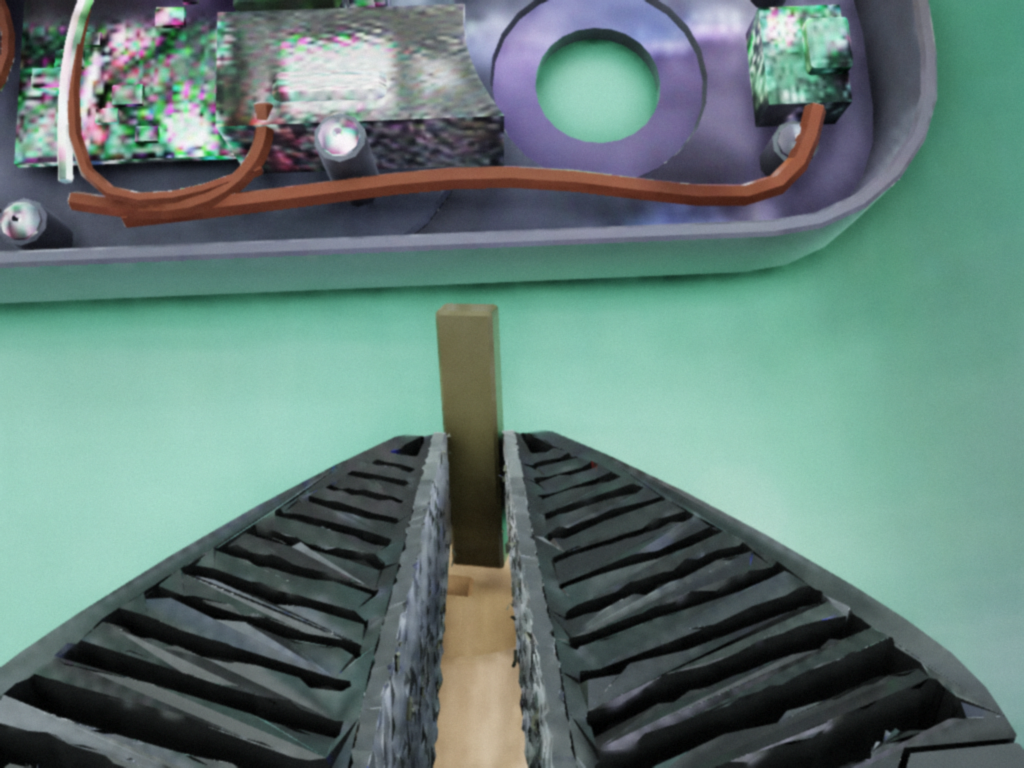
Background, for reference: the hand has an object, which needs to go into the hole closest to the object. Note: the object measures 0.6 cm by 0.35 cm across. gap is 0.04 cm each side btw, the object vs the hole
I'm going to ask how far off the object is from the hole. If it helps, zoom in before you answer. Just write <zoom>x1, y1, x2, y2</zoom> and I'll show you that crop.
<zoom>310, 310, 640, 640</zoom>
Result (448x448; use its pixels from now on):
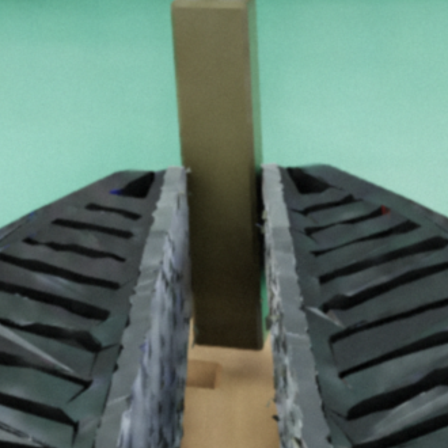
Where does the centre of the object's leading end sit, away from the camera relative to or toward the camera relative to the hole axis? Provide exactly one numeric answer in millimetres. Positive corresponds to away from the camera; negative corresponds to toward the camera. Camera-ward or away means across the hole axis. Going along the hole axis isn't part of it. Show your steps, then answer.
Leading end at (232, 340), hole at (181, 371)
Gap along the axis ≈ 3.1 mm
Pushed straight in, it lands at (228, 371)
Its miss has a component of 4.8 px away from the camera
Scale that way ≈ 6.33 px/mm
Offset = 4.8 / 6.33 = 0.8 mm
Answer: 0.8
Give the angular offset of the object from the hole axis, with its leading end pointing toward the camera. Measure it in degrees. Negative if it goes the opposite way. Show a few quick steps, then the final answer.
If it were straight, the object would be seen about 60° from end-on
It's seen about 59° from end-on
Its back end leans 60 - 59 = 1° toward the camera, so its leading end points away from the camera
Answer: -1
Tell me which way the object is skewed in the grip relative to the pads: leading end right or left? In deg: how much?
Right, 1 degree
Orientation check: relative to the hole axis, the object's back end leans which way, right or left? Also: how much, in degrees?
Left, 9 degrees
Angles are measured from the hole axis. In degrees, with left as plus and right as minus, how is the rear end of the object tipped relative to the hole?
+9°
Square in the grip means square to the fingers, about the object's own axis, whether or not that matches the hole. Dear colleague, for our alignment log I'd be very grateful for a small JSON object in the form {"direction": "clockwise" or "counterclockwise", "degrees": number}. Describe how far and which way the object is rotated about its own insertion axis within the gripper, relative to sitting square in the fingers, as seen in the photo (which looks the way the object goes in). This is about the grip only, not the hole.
{"direction": "clockwise", "degrees": 14}
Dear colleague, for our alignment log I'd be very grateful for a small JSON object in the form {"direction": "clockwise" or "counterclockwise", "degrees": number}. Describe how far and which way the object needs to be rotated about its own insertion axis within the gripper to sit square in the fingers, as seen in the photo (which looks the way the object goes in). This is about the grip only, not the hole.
{"direction": "counterclockwise", "degrees": 14}
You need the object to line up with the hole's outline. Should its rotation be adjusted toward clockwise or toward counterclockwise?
It should be adjusted toward counterclockwise.
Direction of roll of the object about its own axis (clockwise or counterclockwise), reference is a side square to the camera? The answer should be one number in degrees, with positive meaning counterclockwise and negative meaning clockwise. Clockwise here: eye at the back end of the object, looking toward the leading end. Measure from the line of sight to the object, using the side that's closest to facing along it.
-16
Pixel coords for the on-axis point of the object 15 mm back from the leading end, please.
(223, 177)
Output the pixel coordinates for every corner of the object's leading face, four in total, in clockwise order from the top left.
(203, 326), (271, 332), (262, 354), (192, 348)
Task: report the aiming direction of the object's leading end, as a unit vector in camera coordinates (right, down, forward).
[0.04, 0.94, 0.35]
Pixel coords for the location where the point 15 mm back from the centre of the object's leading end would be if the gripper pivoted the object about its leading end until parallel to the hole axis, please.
(251, 176)
